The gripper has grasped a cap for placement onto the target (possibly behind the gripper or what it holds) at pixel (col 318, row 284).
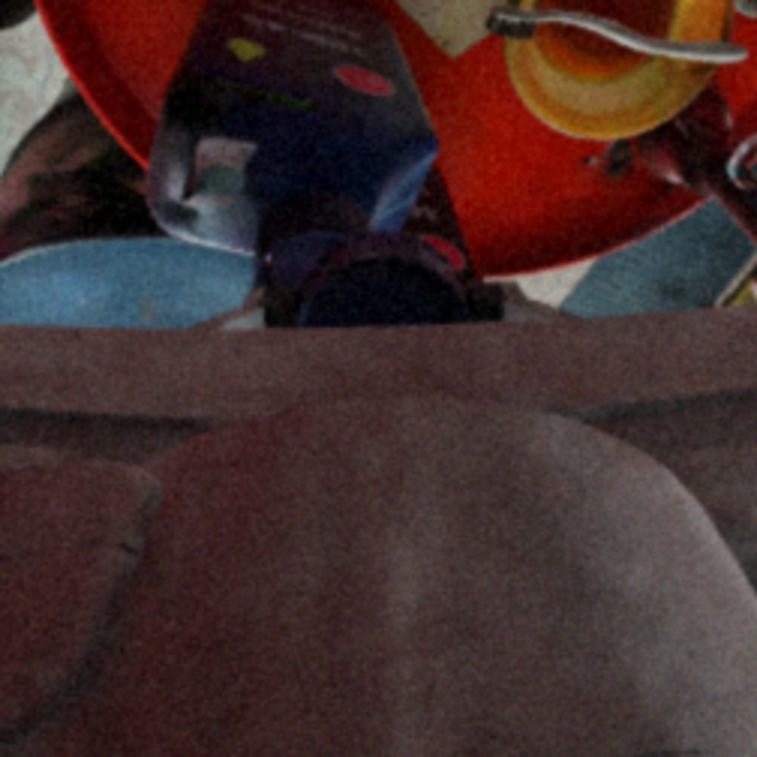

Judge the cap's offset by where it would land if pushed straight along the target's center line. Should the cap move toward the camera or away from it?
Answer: away

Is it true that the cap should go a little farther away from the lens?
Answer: Yes

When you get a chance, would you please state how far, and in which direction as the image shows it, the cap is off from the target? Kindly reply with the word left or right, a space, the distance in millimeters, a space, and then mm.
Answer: right 19.0 mm

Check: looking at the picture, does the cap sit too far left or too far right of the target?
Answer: Too far right

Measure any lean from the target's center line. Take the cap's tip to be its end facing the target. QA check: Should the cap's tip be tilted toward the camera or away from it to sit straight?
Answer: The tip should be tilted 25° toward the camera.

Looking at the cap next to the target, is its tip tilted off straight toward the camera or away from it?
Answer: Its tip is tilted off away from the camera.

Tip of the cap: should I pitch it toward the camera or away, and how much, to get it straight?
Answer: Toward, 25°

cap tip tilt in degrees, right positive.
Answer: 4

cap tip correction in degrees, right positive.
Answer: -4
